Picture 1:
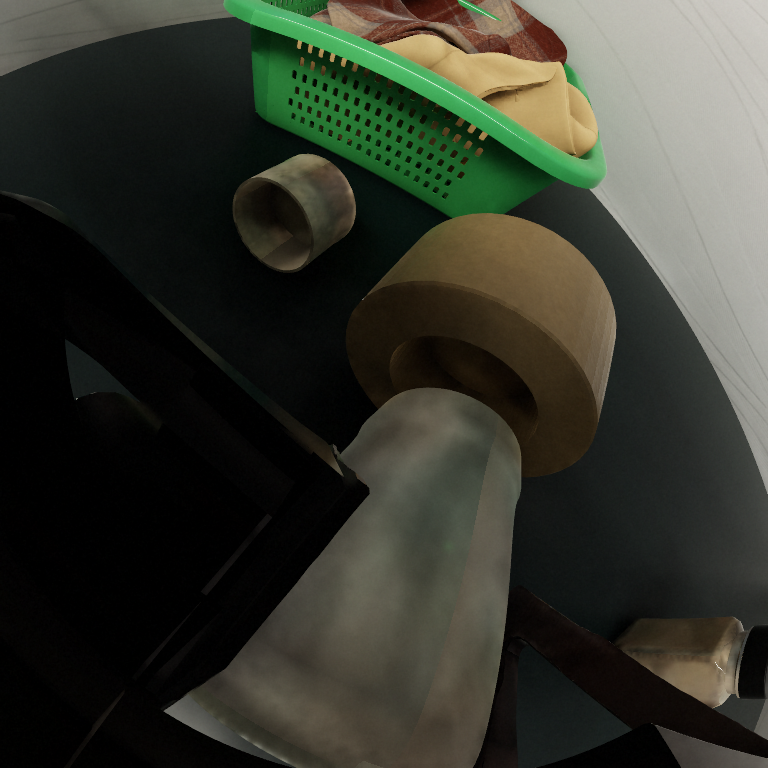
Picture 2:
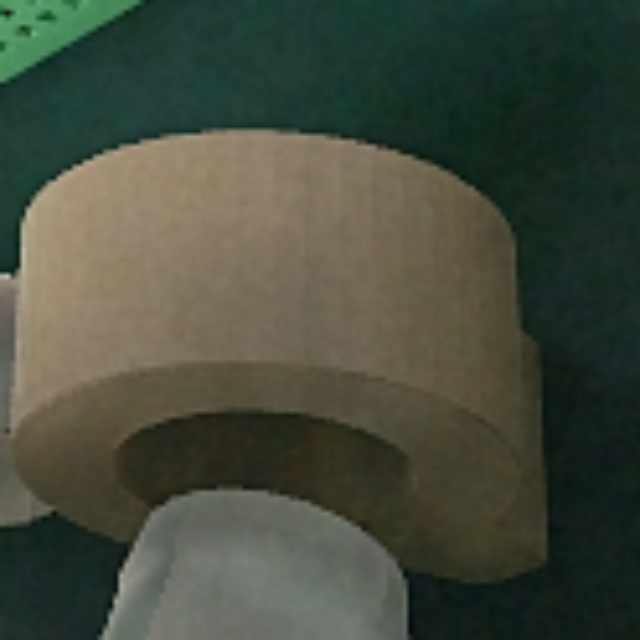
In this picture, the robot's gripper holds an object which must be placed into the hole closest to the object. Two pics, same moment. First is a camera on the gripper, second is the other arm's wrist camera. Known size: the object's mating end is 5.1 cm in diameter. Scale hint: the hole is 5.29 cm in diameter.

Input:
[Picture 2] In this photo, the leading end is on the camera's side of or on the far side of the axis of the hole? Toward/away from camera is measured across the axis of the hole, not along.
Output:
camera's side
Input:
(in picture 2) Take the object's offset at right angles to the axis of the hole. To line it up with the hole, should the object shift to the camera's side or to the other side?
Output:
the other side
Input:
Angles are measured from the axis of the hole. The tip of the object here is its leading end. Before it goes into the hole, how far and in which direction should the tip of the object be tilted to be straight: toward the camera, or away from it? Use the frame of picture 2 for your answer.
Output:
11° toward the camera
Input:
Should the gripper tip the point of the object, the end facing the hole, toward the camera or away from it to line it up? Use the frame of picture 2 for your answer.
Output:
Toward the camera
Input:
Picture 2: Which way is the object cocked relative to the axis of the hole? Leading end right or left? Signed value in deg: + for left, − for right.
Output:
-10
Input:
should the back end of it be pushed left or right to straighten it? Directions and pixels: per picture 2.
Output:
right
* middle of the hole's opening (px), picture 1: x=460, y=399
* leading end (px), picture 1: x=445, y=450
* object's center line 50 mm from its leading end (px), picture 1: x=375, y=597
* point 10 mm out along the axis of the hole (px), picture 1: x=447, y=422
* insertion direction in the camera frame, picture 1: [0.50, -0.70, 0.51]
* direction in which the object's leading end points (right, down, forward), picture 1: [0.40, -0.57, 0.72]
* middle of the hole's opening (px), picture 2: x=263, y=473
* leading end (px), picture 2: x=272, y=570
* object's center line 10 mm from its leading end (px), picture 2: x=261, y=620
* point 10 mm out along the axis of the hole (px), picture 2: x=263, y=527
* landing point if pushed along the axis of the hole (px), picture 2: x=272, y=466
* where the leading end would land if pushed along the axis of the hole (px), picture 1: x=470, y=403
